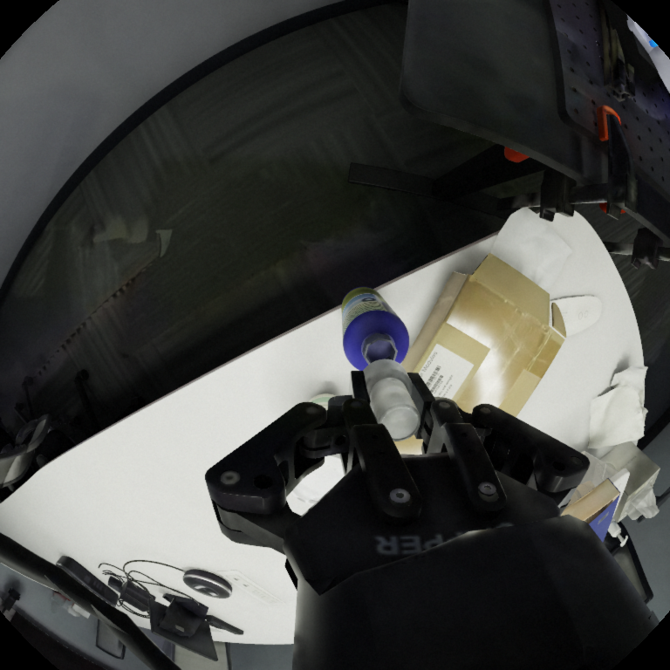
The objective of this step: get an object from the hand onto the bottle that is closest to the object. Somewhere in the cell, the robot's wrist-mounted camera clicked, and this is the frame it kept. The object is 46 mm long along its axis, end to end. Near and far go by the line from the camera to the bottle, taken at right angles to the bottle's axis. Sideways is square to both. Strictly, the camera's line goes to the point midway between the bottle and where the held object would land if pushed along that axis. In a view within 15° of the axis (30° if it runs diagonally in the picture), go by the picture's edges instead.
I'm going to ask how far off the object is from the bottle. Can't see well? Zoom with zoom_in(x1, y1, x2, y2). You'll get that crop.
zoom_in(330, 310, 480, 460)
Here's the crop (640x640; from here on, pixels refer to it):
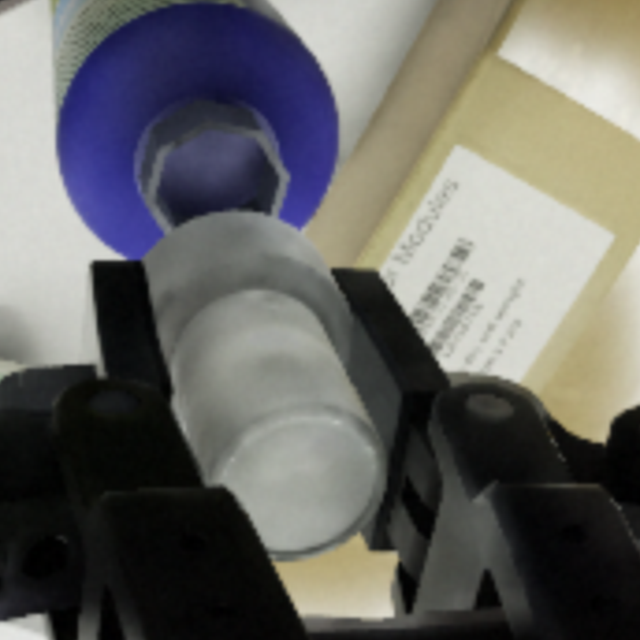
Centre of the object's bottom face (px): (229, 310)
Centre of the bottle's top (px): (217, 190)
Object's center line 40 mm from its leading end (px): (290, 460)
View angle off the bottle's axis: 23°
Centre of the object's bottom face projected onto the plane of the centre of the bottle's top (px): (197, 213)
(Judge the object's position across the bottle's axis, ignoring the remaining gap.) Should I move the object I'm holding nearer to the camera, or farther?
I should move it nearer.
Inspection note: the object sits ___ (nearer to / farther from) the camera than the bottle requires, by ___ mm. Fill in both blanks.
Farther from, 2.5 mm
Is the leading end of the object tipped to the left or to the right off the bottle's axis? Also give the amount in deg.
Left, 2°
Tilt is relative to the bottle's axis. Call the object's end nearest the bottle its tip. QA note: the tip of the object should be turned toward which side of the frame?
Right
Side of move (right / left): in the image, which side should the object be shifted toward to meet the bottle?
Right
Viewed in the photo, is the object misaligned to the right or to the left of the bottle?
Left
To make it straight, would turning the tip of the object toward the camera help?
Yes
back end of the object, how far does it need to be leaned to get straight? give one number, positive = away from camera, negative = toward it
+2°
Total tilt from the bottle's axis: 3°
